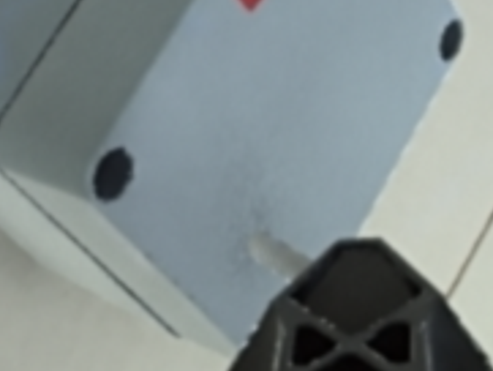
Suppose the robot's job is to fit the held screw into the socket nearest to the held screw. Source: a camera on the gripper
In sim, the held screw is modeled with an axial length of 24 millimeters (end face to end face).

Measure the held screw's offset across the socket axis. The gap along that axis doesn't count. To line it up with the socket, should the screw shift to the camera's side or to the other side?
the camera's side

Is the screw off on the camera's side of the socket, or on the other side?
the other side

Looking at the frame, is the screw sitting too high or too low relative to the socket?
Too low

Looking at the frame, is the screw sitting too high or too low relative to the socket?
Too low

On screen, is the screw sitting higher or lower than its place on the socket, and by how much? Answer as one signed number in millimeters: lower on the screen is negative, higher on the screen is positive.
-1 mm

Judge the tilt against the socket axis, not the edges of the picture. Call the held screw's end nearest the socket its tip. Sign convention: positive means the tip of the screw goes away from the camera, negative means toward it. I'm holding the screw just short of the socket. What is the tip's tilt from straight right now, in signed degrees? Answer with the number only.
8

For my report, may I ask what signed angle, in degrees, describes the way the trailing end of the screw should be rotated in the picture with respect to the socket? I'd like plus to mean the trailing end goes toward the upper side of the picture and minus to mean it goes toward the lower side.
+8°
